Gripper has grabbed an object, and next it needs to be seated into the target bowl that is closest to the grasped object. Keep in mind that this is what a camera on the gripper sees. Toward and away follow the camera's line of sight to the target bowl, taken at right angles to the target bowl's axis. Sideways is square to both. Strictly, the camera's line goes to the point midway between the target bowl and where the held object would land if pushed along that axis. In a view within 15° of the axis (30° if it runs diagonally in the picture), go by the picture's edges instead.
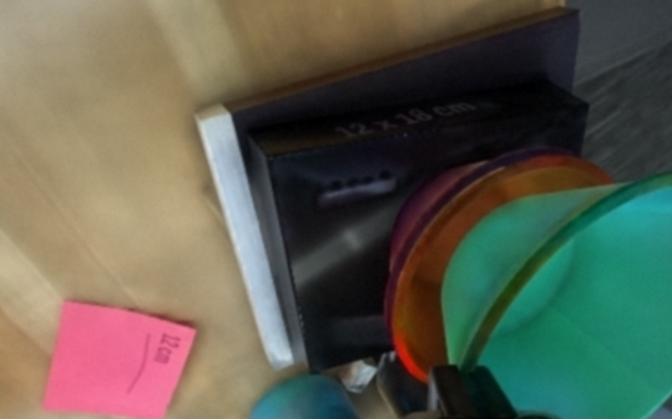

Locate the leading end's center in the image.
(507, 270)
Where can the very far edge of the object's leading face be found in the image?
(542, 301)
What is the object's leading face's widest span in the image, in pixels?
162 px
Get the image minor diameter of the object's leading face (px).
103 px
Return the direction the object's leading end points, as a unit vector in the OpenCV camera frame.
[-0.42, -0.55, 0.72]
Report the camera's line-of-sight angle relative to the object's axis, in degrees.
49 degrees
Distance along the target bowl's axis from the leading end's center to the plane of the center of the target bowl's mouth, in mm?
12.6 mm
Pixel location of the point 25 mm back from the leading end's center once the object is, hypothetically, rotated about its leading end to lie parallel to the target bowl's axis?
(545, 303)
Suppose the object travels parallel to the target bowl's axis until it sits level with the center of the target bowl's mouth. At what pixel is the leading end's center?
(490, 255)
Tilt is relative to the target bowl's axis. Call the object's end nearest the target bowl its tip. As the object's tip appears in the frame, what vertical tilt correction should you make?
Tip tilted up
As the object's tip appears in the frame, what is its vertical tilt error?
Tip tilted down
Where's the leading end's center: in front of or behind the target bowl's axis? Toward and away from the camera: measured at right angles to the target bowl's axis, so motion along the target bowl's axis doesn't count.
in front
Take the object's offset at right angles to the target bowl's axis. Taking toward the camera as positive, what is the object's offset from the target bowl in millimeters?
26.6 mm
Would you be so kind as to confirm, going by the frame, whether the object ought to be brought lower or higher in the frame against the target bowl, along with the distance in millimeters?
Lower, 3.7 mm
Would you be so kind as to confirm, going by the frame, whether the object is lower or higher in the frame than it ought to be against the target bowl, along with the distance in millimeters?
Higher, 3.7 mm
